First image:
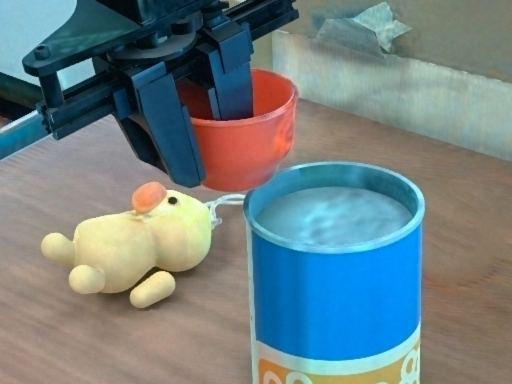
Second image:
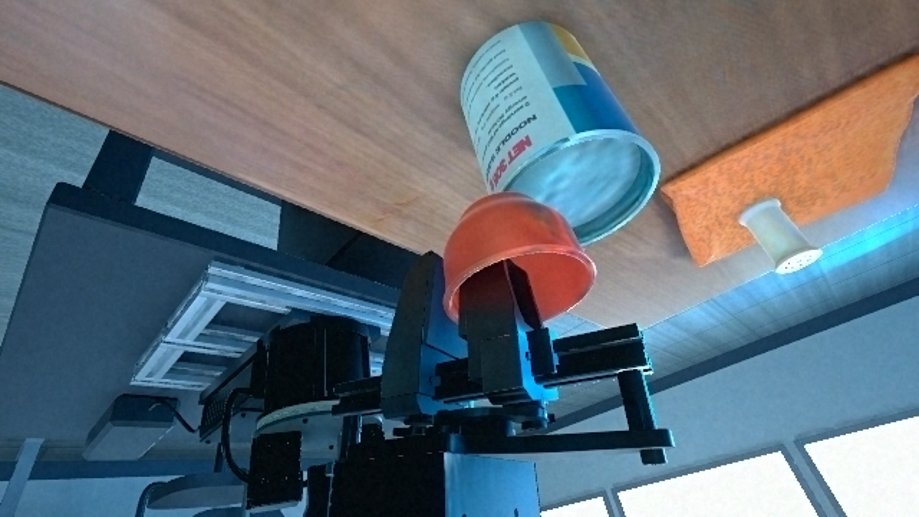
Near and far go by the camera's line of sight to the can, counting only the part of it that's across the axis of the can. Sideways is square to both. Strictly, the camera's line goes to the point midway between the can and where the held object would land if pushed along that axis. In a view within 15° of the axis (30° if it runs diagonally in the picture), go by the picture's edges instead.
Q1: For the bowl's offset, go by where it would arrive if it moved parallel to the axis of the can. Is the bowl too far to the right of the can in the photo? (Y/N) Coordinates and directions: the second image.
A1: N
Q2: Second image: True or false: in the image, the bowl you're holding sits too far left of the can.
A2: True
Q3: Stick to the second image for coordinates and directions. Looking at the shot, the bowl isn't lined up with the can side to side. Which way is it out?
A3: Left
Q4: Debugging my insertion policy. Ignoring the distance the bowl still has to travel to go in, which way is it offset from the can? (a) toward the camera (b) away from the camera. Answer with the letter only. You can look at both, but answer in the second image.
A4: a
